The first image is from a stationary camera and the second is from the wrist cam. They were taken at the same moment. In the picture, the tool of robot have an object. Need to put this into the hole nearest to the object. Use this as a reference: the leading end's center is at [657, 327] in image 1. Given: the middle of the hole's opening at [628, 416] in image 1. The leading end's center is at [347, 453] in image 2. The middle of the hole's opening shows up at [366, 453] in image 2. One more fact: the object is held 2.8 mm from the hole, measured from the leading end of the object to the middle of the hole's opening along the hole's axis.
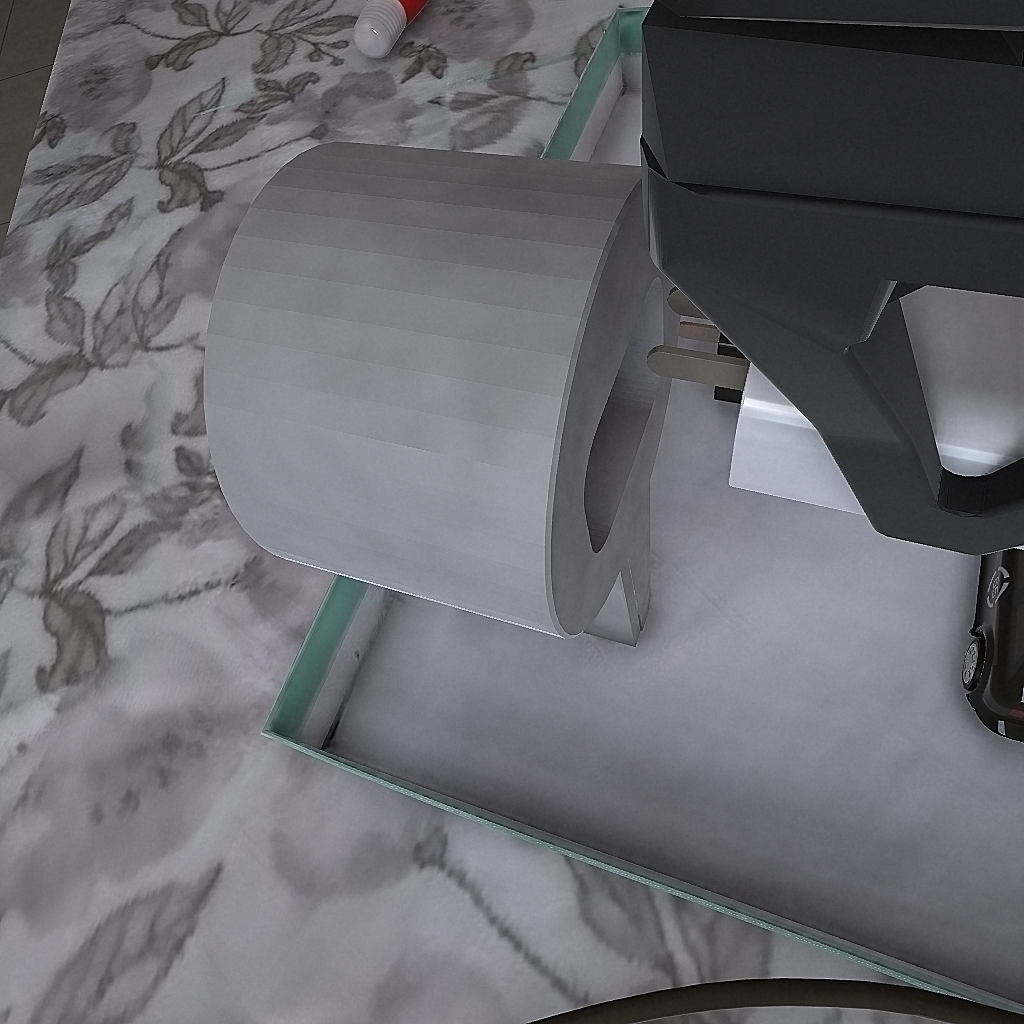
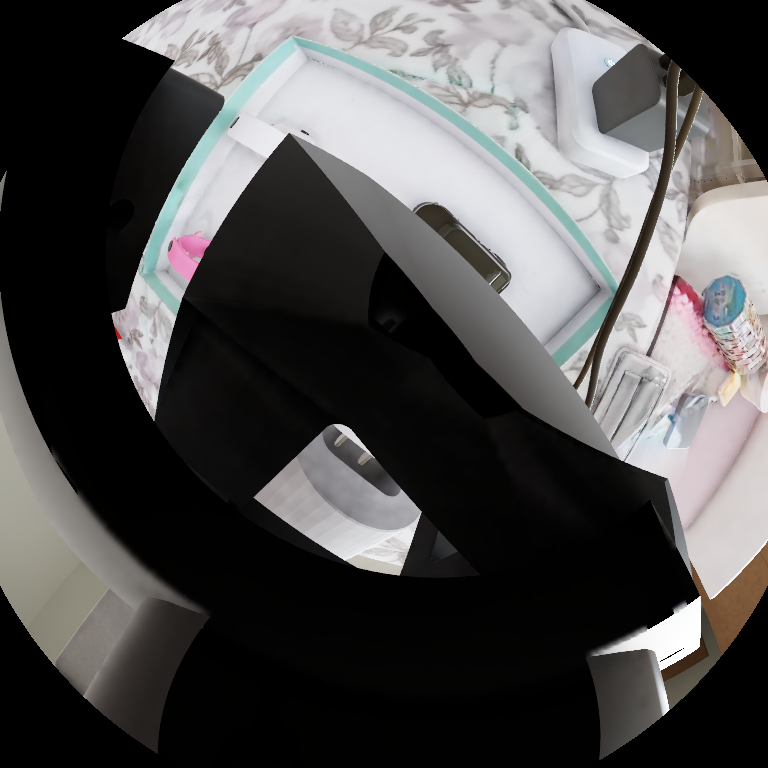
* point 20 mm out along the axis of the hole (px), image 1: [747, 438]
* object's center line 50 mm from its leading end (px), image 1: [1002, 383]
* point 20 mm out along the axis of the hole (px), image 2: [395, 428]
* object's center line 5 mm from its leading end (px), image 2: [354, 447]
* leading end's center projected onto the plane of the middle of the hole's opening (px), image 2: [343, 457]
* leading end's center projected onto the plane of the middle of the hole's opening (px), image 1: [640, 324]

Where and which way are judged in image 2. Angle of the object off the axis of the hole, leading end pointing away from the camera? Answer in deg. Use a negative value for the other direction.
-1

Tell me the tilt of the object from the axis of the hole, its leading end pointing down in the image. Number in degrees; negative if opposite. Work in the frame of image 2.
0

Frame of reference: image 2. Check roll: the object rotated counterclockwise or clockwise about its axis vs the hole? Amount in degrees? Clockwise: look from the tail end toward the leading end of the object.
counterclockwise, 2°

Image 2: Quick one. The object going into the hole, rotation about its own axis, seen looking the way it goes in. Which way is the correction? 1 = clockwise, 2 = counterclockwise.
1

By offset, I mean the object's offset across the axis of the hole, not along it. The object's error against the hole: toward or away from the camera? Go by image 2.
Toward

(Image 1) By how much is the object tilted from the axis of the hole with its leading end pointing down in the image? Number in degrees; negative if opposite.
-1

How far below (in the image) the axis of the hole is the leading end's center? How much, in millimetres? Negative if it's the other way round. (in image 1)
-15.1

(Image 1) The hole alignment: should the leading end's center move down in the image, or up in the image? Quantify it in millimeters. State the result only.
down, 15.1 mm
